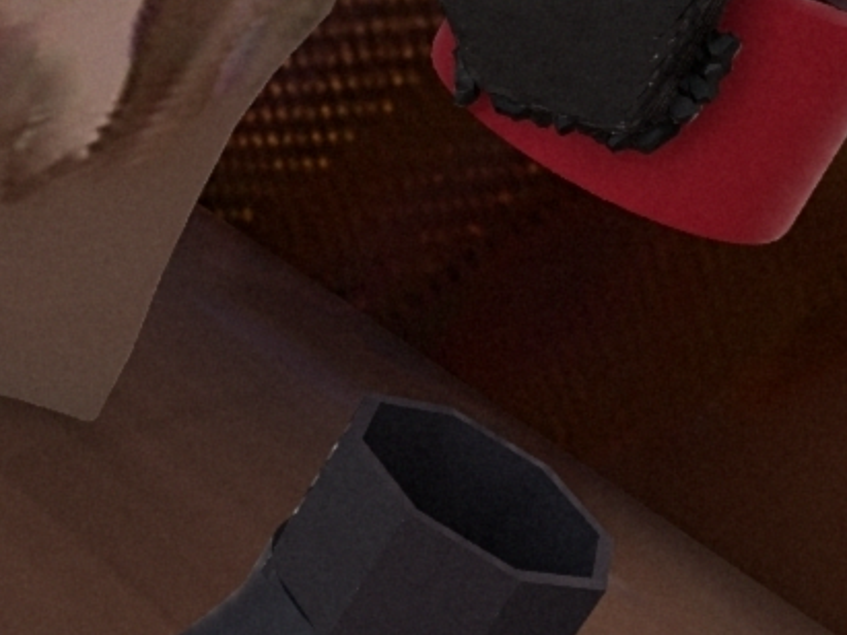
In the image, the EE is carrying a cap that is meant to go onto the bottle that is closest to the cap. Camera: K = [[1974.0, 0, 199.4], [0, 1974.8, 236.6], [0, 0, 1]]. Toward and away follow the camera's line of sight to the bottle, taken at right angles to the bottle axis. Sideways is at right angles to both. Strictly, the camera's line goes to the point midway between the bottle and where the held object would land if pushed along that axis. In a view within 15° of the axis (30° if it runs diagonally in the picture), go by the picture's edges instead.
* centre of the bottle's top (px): [482, 486]
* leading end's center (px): [607, 136]
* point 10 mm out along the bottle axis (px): [543, 393]
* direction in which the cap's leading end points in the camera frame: [-0.39, 0.83, 0.41]
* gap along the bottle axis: 31 mm
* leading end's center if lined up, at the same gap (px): [677, 186]
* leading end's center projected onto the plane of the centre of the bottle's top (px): [420, 434]
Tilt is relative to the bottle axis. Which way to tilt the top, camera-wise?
Away from the camera.
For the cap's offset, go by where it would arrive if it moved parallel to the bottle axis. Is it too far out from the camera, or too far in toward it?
Too far out from the camera, 2 mm.
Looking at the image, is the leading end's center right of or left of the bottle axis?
left
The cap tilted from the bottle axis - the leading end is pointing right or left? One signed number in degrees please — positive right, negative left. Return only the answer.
3
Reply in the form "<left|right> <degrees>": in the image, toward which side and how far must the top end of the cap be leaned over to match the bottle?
right 3
